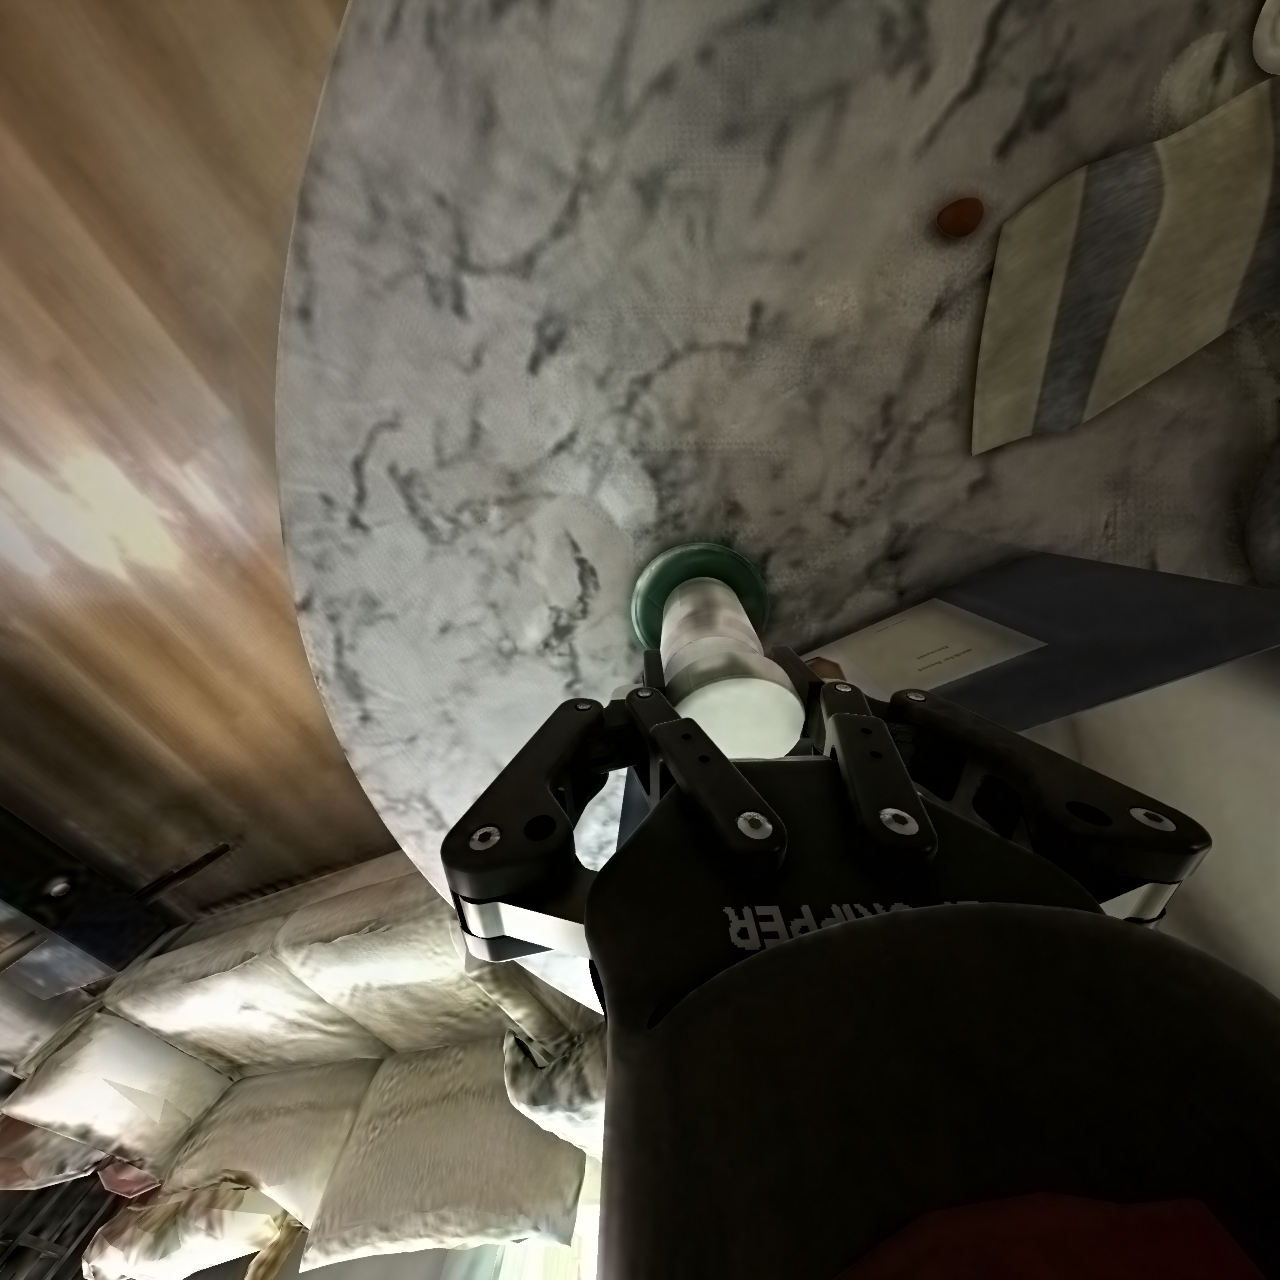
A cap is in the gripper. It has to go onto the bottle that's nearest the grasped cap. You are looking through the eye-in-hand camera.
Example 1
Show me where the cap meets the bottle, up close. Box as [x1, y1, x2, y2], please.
[610, 570, 830, 790]
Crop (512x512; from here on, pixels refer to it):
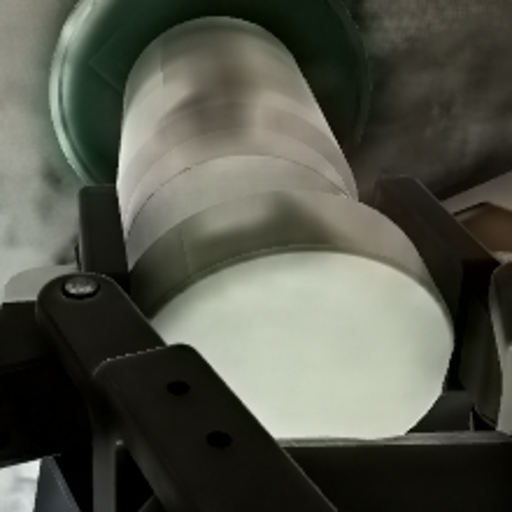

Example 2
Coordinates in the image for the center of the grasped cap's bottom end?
(269, 315)

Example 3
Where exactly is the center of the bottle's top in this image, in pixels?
(244, 265)

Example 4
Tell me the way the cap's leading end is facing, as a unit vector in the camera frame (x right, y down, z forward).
[-0.02, -0.55, 0.84]

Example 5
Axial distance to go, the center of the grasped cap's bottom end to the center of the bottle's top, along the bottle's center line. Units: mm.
18 mm

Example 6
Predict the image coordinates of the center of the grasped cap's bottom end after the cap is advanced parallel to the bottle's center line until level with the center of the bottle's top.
(257, 261)

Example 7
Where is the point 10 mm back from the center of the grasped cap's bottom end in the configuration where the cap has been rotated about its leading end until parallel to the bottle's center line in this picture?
(277, 351)

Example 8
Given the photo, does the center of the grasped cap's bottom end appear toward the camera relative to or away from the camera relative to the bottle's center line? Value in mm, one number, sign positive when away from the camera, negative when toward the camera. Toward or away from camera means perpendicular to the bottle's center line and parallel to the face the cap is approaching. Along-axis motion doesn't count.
0

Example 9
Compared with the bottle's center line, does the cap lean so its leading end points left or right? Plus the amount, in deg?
3.2 deg left

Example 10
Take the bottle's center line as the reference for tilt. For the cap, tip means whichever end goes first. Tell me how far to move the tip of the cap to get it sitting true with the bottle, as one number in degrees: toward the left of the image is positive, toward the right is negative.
-3.2°

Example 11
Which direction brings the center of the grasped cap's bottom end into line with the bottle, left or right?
Left

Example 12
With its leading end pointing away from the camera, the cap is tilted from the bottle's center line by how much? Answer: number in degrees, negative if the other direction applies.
-11.4

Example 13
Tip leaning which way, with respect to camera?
Toward the camera.
